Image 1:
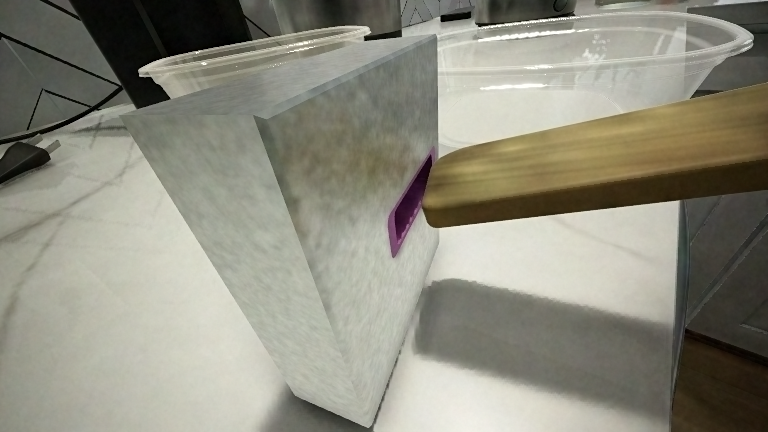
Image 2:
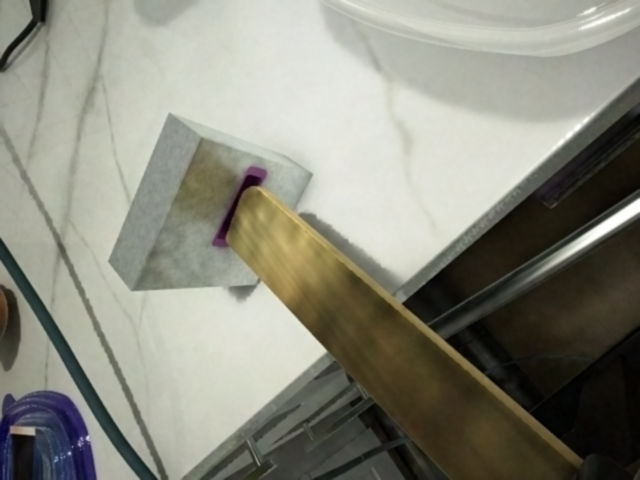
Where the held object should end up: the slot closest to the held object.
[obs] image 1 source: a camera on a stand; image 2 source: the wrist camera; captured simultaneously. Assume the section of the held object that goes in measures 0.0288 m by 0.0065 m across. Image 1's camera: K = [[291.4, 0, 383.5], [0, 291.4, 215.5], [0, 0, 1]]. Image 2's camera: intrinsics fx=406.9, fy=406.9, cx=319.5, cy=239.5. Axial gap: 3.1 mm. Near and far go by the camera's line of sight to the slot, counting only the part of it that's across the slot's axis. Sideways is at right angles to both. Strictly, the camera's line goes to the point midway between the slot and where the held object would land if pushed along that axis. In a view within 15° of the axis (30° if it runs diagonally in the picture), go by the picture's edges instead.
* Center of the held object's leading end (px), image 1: (428, 186)
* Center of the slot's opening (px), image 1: (416, 194)
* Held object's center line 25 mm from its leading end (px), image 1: (537, 168)
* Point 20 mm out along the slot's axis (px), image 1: (497, 202)
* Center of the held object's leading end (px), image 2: (240, 209)
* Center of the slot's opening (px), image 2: (239, 208)
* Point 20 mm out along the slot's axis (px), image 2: (268, 232)
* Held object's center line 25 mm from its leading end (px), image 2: (267, 236)
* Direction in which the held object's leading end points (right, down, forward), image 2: [-0.55, -0.47, 0.69]
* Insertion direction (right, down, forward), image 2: [-0.69, -0.53, 0.49]
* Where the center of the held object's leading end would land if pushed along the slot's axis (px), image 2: (236, 206)
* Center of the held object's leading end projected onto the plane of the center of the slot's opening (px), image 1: (417, 185)
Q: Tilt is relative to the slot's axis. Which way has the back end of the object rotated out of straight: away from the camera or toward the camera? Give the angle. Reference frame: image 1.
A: Toward the camera, 6°
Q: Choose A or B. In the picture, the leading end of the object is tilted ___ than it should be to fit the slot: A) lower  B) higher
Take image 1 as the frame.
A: A
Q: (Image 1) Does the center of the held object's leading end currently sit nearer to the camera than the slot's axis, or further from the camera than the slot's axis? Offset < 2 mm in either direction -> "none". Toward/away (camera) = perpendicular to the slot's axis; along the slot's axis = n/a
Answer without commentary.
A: none
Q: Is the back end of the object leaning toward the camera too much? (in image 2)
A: Yes
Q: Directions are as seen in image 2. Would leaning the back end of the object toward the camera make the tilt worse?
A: Yes
